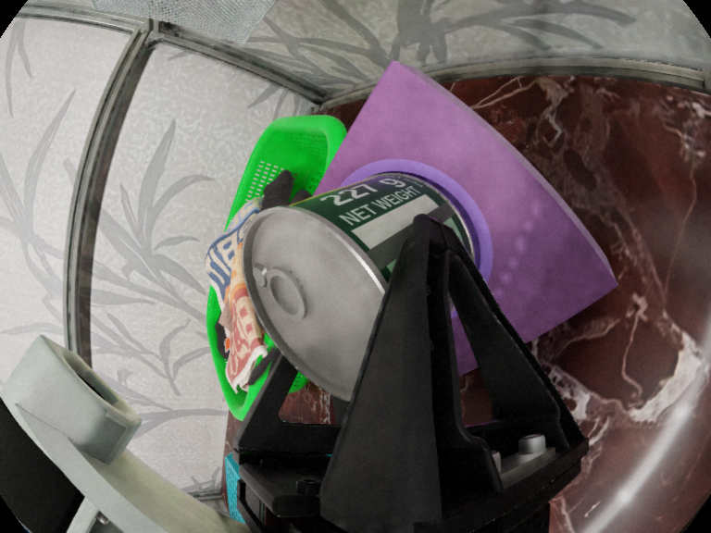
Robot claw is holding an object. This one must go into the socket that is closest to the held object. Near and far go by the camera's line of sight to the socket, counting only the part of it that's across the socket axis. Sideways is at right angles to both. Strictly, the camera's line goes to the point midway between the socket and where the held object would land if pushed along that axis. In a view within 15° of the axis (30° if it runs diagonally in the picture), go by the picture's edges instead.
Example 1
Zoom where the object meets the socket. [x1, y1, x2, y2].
[240, 120, 540, 420]
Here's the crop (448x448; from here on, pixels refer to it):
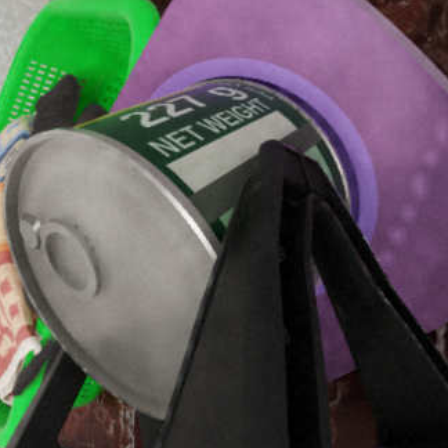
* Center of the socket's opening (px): [241, 193]
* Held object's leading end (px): [237, 196]
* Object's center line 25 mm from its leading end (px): [190, 230]
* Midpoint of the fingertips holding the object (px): [187, 234]
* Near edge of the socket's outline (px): [318, 111]
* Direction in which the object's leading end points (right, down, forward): [0.61, -0.40, 0.68]
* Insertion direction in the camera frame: [0.52, -0.46, 0.72]
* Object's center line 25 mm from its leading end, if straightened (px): [199, 236]
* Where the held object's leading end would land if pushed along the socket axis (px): [248, 185]
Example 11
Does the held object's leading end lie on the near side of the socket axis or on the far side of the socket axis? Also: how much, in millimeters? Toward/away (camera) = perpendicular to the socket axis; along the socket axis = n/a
4 mm to the near side
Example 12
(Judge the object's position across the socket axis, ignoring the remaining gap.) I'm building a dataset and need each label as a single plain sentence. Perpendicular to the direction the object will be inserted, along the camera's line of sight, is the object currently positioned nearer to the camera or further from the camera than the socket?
It is positioned nearer to the camera.
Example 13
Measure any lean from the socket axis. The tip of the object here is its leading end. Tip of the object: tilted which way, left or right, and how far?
6° to the right
